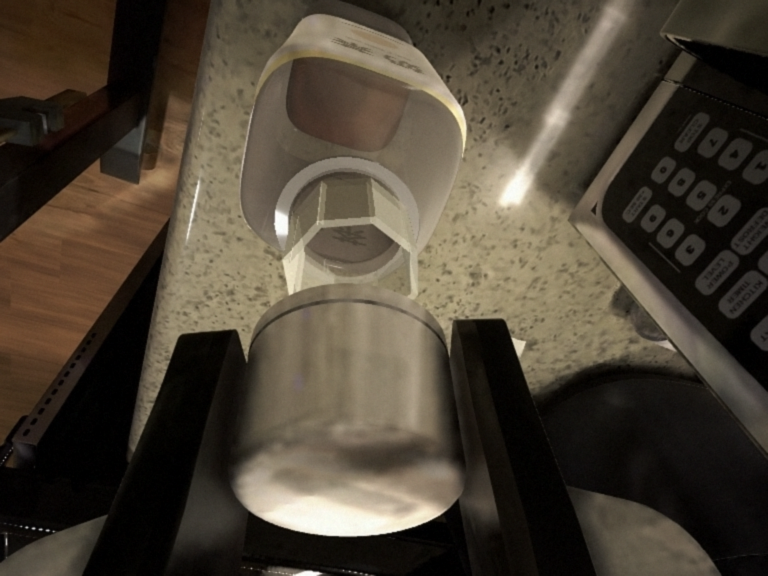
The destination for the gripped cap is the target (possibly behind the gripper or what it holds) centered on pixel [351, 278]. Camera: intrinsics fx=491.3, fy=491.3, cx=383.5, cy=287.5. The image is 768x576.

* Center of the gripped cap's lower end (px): (349,353)
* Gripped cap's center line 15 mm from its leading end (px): (348,437)
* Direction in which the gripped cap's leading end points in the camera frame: [-0.04, -0.67, 0.74]
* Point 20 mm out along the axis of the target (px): (352,348)
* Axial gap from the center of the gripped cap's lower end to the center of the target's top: 1.82 cm
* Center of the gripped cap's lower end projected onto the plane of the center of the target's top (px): (349,289)
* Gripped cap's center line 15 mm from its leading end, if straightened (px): (350,427)

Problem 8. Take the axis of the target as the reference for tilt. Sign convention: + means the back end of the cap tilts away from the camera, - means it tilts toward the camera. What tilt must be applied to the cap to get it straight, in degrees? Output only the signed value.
-8.7

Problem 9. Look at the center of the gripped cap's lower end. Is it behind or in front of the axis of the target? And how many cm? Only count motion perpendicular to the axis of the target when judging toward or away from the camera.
0.25 cm behind

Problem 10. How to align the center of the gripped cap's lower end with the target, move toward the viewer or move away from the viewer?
Toward
